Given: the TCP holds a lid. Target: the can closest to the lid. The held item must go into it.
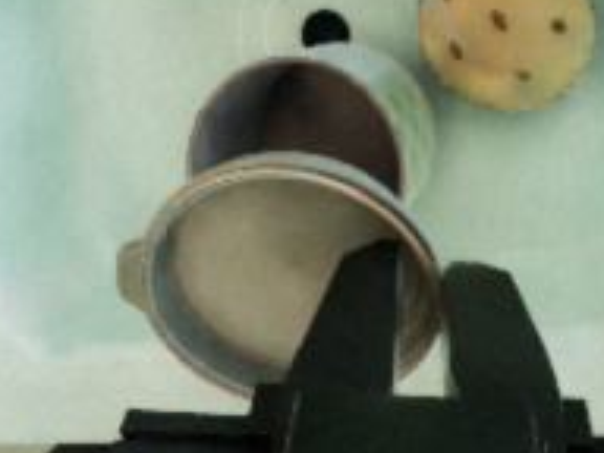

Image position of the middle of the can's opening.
(292, 171)
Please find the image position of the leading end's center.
(295, 263)
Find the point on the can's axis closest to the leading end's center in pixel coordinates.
(235, 212)
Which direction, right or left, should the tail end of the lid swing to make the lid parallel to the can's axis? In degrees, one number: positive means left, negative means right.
7
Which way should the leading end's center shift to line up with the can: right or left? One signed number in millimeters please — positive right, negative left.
-14.2
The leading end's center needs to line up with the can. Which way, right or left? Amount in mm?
14.2 mm left
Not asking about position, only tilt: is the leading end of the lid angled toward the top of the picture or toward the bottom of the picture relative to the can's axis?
Up
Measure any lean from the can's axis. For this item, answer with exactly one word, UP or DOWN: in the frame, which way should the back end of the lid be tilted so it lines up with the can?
UP
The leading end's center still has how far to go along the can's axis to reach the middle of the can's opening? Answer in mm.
40.9 mm
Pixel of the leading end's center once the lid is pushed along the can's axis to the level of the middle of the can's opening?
(342, 212)
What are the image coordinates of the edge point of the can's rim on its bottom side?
(292, 281)
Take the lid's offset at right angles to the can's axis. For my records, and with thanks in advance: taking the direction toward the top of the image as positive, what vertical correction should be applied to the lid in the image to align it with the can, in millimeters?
+10.2 mm
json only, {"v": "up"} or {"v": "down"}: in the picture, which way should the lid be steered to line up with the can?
{"v": "up"}
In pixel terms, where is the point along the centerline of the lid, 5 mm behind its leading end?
(291, 280)
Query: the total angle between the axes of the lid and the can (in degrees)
24
